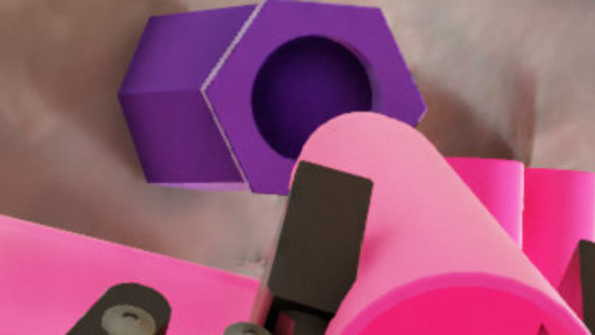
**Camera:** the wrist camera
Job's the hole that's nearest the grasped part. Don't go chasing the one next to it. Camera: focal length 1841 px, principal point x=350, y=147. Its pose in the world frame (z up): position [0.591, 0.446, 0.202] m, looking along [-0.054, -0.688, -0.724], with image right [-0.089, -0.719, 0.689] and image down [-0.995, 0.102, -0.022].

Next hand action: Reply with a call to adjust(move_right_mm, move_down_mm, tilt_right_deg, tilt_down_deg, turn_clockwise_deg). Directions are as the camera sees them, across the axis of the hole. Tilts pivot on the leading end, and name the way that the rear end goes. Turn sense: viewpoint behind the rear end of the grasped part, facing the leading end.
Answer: adjust(-5.7, -12.8, 4, -4, 0)

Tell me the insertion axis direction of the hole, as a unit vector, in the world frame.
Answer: [0.00, -0.61, -0.79]

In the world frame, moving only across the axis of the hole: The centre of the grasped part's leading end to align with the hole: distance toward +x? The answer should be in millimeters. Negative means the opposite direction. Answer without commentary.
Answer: 13
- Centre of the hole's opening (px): x=316, y=100
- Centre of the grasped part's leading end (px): x=361, y=177
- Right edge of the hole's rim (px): x=382, y=100
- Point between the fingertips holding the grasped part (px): x=450, y=294
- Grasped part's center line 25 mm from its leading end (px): x=369, y=196

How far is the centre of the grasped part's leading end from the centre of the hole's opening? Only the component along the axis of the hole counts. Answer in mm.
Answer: Hard to tell from nearly end-on: roughly 17 to 52 mm. A look from the side would help.
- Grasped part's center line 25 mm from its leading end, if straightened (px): x=379, y=186
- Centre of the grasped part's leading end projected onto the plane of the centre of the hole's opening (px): x=347, y=169
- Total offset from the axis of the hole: 14 mm
